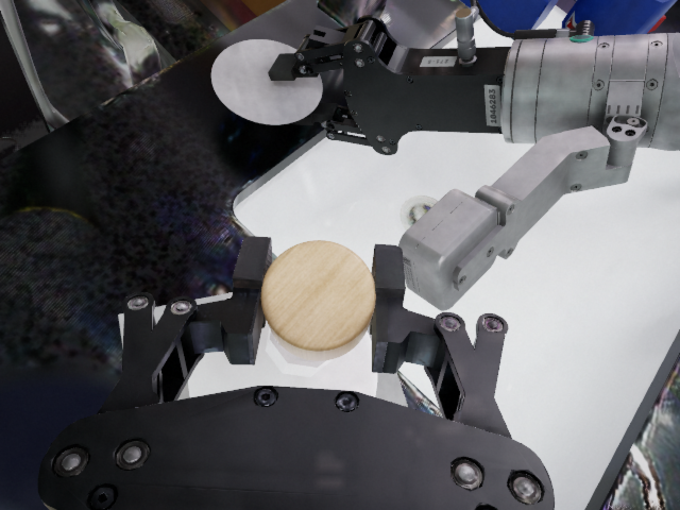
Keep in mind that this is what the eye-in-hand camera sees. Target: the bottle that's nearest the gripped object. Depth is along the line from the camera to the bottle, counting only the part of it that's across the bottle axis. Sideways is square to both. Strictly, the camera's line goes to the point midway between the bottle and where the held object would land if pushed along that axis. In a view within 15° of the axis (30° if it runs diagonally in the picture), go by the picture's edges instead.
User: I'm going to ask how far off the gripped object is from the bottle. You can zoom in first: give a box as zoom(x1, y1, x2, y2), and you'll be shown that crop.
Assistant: zoom(220, 220, 390, 390)
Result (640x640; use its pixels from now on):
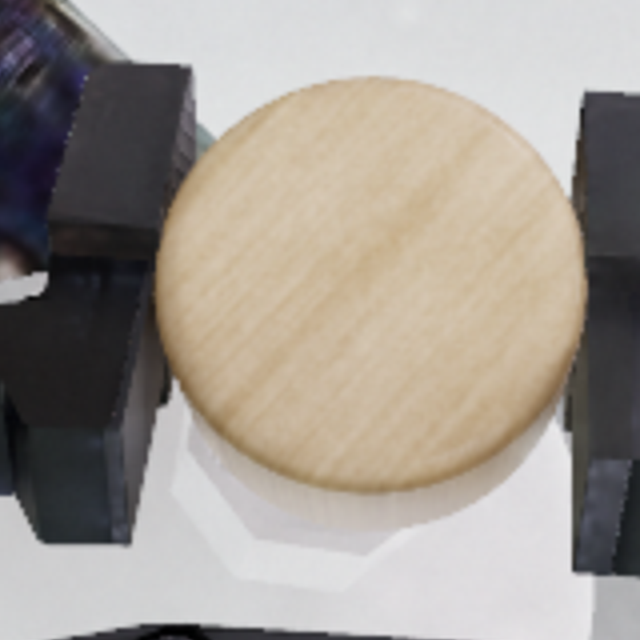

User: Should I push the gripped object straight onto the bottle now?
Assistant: Not yet. Tilt the gripped object's back end 8 deg right and 9 deg to the far side, pivoting on its leading end. Then slide it straight on.
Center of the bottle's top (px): (327, 416)
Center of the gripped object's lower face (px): (373, 334)
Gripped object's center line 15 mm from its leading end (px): (371, 277)
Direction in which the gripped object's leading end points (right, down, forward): [-0.03, 0.36, 0.93]
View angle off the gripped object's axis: 15 deg
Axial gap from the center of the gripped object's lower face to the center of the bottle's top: 21.2 mm
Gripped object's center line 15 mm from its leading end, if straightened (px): (413, 261)
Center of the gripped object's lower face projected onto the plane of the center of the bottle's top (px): (328, 419)
